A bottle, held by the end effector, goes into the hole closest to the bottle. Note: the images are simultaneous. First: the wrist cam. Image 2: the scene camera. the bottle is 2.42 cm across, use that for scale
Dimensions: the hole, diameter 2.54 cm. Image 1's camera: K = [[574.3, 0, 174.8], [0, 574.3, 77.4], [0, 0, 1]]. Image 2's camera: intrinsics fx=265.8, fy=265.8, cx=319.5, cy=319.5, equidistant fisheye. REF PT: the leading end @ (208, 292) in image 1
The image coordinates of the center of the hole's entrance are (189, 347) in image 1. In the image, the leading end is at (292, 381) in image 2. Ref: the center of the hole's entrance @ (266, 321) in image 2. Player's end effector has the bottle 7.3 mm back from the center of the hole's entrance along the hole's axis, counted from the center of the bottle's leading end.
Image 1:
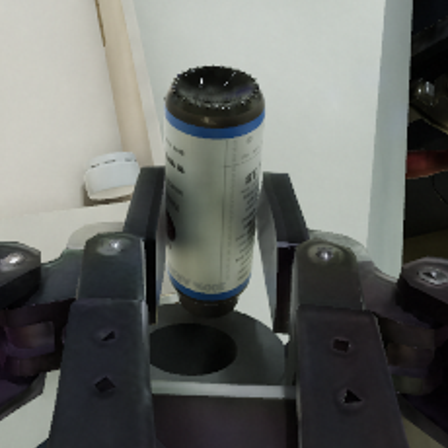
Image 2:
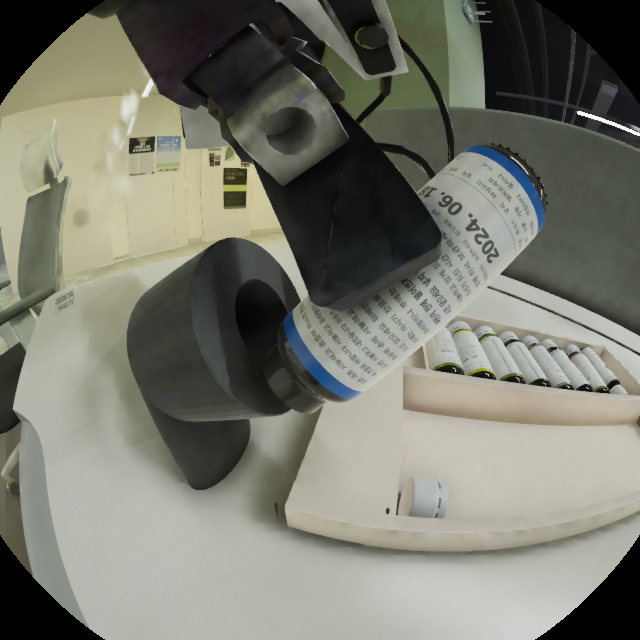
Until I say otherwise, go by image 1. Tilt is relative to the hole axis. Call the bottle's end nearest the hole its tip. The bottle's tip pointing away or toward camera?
away
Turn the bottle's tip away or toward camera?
toward
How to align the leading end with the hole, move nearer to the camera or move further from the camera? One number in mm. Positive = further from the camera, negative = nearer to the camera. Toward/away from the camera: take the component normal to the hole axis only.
-17
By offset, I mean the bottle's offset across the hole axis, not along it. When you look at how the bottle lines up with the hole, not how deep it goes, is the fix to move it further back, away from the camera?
No
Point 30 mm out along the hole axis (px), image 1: (191, 236)
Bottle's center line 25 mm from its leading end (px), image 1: (210, 228)
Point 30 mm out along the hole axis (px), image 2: (369, 287)
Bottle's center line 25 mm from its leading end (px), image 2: (371, 313)
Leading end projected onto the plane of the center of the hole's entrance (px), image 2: (268, 385)
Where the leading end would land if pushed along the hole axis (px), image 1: (207, 316)
